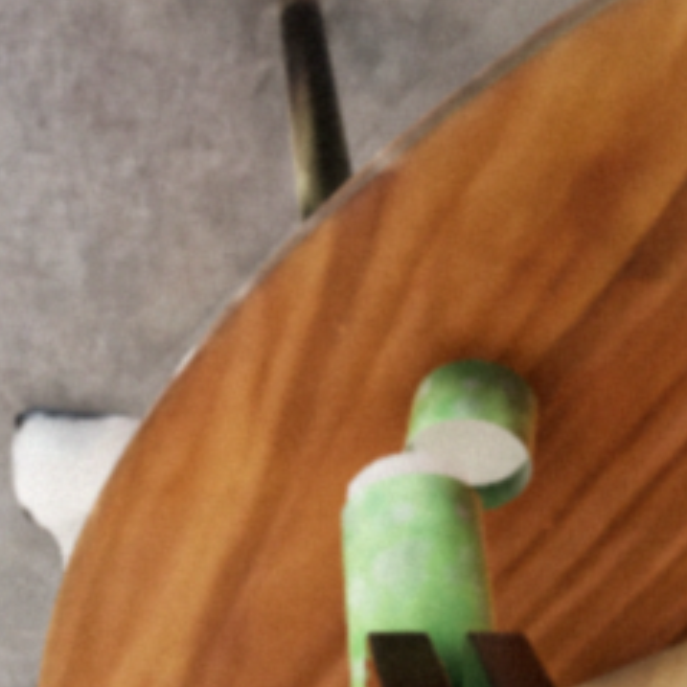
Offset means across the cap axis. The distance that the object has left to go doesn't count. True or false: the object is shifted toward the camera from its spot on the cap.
True
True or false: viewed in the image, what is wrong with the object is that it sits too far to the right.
False
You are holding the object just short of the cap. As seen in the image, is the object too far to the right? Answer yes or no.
No
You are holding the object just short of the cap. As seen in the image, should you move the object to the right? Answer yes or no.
Yes
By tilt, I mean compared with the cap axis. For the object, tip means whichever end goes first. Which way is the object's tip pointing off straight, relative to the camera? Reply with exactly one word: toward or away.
toward
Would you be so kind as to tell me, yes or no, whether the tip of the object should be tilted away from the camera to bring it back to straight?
Yes
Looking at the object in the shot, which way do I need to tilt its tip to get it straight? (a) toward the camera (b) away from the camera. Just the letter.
b
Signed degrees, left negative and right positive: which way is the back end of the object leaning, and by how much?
+12.6°
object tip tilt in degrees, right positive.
-12.6
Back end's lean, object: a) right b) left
a
